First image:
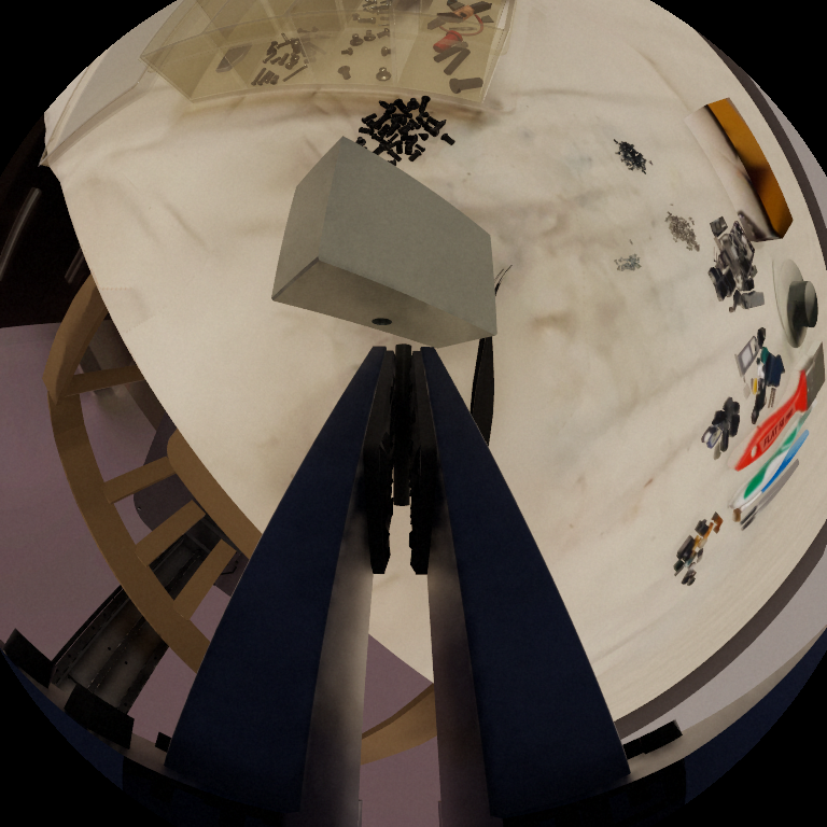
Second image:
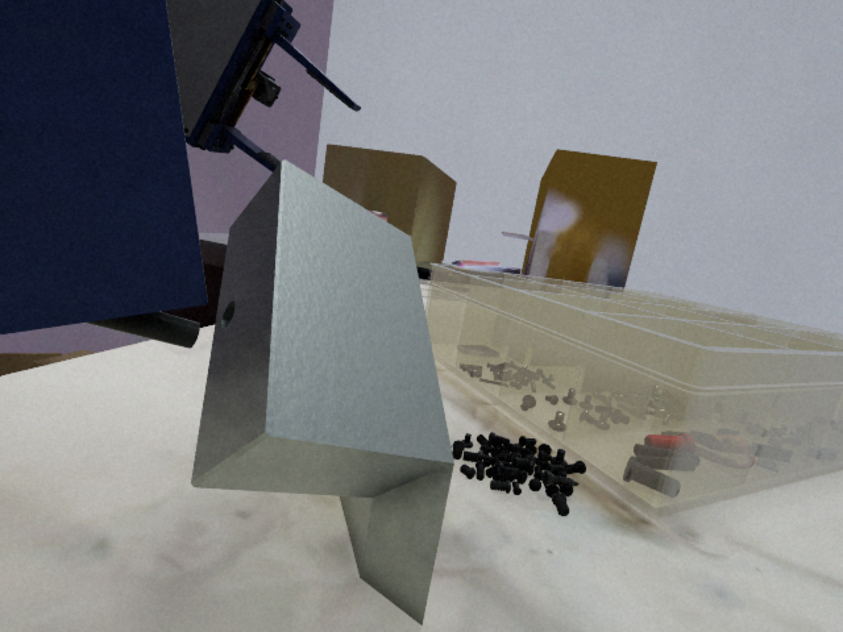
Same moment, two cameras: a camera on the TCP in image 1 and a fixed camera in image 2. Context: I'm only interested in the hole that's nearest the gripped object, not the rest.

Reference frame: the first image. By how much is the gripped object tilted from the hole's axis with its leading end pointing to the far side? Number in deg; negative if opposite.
-1
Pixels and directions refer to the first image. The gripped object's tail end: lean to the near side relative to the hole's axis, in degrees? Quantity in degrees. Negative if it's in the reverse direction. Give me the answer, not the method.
-1
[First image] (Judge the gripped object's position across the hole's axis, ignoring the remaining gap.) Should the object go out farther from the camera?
No
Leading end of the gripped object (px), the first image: (403, 346)
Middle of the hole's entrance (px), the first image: (381, 321)
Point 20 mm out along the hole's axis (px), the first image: (378, 391)
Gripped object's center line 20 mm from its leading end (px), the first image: (402, 415)
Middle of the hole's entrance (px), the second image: (228, 314)
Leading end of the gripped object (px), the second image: (194, 335)
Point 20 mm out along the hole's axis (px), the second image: (109, 276)
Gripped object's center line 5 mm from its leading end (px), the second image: (163, 327)
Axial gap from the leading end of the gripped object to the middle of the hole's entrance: 5.8 mm
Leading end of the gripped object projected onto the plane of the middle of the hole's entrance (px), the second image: (226, 344)
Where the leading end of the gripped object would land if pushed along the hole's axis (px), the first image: (404, 327)
